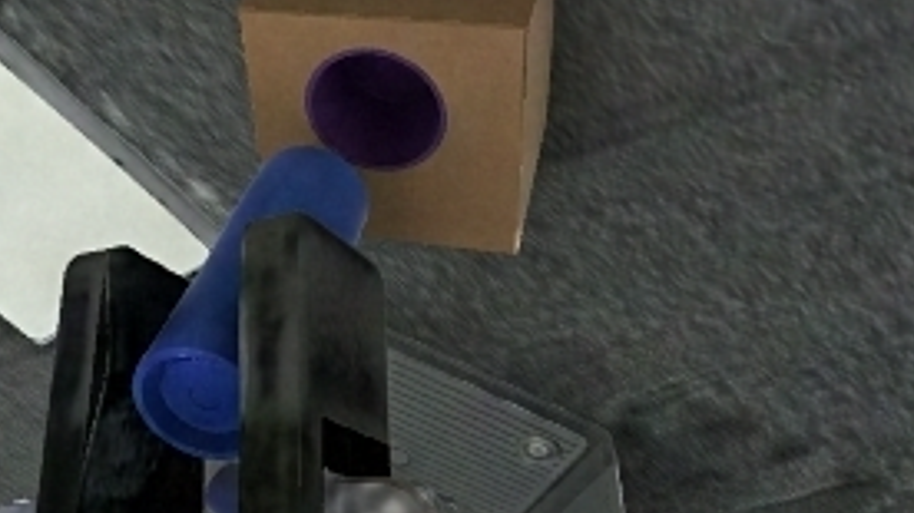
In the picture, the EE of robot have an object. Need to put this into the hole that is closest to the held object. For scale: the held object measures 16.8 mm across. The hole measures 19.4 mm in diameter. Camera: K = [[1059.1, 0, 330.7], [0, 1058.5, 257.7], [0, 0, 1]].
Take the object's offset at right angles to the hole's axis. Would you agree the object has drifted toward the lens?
No
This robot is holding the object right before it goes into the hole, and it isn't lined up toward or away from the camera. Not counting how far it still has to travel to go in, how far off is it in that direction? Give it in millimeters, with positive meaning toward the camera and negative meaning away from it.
-7.6 mm
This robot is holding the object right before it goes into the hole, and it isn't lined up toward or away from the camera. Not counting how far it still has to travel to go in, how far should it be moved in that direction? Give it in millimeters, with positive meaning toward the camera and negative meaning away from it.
+7.6 mm
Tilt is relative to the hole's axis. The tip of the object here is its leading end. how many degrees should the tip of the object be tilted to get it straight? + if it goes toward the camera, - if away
+7.6°
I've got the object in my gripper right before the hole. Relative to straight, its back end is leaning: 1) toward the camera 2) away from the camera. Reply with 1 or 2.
1
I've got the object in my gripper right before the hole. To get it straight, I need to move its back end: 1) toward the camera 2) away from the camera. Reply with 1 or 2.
2
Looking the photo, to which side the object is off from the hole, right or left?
Left
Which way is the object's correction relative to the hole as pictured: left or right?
Right
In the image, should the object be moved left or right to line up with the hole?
Right
